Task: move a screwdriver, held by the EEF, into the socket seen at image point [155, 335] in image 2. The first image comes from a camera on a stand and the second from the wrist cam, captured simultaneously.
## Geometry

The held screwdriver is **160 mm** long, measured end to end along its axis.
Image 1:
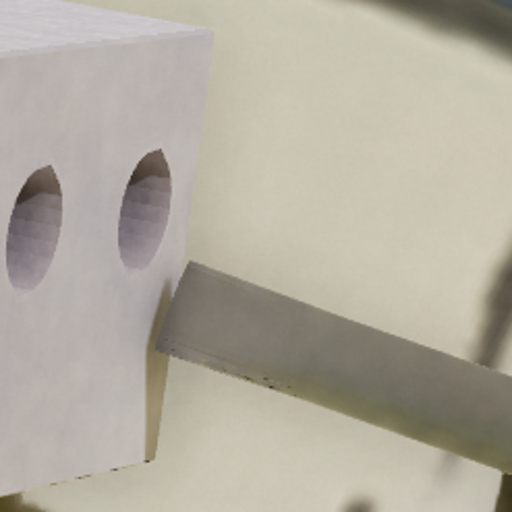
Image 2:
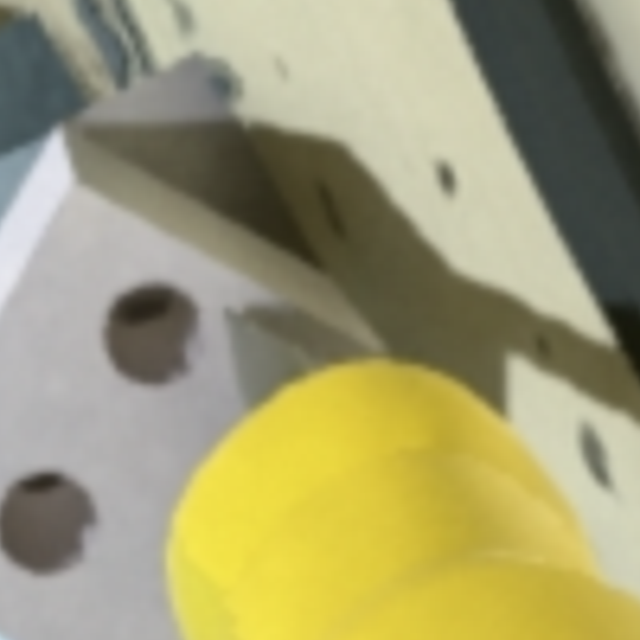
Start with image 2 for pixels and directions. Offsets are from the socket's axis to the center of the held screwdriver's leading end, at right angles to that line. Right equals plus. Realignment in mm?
-7.7 mm

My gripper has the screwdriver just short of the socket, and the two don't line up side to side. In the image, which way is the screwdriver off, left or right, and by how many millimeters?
Right, 7.7 mm

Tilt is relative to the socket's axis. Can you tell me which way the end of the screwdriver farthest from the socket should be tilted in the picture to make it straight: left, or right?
Left

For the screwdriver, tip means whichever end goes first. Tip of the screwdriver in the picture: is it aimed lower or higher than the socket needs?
higher

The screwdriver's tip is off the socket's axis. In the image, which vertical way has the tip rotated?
Up
